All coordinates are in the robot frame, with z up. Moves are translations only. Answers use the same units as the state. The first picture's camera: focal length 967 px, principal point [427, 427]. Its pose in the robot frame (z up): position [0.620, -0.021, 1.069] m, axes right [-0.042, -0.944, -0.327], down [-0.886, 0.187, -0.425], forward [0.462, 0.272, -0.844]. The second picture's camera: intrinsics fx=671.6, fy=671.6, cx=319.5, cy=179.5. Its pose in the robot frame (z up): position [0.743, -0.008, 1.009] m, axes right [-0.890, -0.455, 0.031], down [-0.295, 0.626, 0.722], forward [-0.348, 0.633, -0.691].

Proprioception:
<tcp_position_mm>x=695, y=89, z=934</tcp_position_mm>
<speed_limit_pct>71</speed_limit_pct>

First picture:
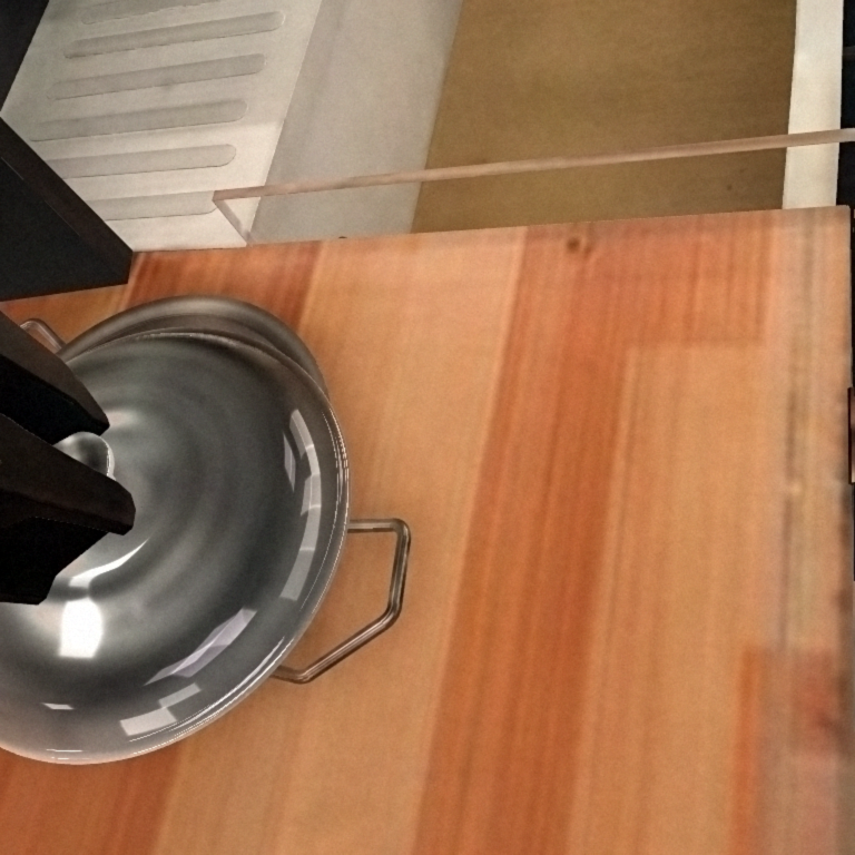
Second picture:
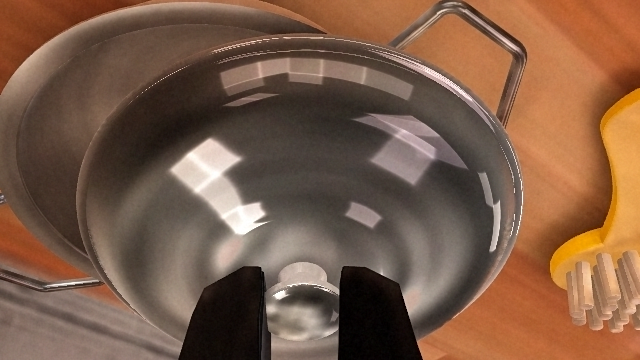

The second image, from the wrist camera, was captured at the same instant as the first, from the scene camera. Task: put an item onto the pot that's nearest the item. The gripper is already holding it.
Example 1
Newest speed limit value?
71%
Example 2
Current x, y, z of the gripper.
x=695, y=89, z=934
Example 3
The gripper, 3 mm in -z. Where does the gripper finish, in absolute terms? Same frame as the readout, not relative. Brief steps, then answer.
Now at x=695, y=89, z=934
Move by x=0, y=0, z=-3
x: 695 + 0 = 695
y: 89 + 0 = 89
z: 934 - 3 = 931
Final answer: x=695, y=89, z=931
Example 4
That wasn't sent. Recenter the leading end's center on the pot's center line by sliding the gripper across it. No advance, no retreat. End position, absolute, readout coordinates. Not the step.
x=712, y=98, z=934
